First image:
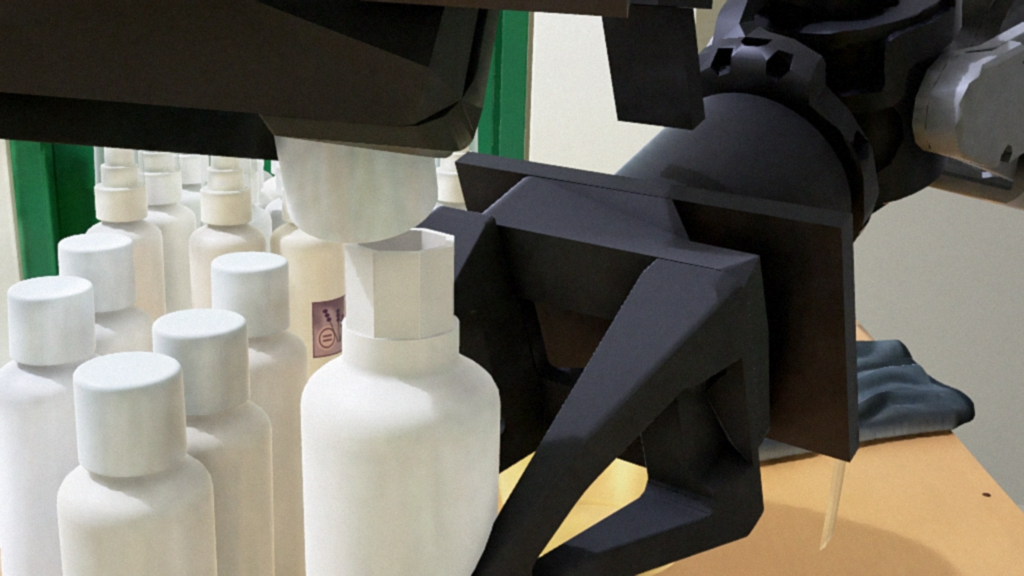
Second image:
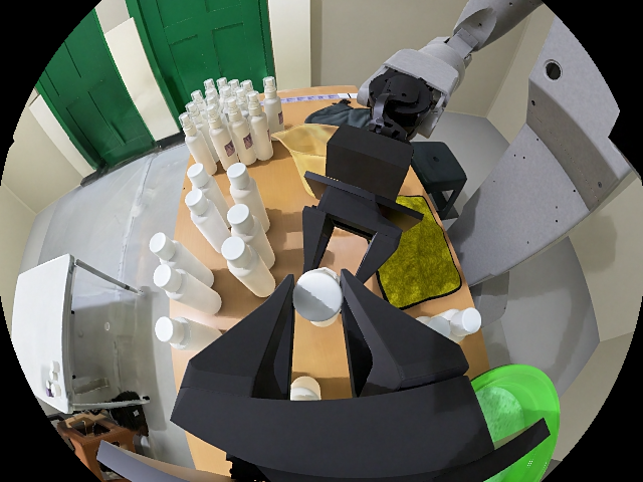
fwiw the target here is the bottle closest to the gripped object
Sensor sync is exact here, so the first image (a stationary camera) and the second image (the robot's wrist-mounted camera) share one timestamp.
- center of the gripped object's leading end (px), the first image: (363, 200)
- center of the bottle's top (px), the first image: (401, 239)
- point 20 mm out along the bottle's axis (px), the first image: (401, 125)
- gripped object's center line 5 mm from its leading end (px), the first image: (360, 175)
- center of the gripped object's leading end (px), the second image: (317, 291)
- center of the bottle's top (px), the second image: (323, 281)
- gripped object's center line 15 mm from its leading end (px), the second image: (317, 295)
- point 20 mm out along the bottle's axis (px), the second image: (324, 271)
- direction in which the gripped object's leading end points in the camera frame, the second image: [-0.03, 0.07, 1.00]
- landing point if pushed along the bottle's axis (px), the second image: (317, 294)
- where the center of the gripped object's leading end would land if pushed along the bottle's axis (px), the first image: (363, 248)

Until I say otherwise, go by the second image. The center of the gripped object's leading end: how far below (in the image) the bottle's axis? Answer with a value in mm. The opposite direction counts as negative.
8

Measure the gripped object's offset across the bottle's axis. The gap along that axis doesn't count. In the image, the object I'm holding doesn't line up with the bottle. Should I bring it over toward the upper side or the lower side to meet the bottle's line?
upper

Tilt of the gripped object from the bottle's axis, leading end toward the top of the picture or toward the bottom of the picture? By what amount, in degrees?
23 degrees up

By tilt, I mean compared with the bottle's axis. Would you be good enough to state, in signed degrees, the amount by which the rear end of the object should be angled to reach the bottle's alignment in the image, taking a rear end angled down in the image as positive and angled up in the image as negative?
-23°

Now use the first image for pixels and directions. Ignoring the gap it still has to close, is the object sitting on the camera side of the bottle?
Yes

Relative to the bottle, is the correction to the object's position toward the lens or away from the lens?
Away from the lens
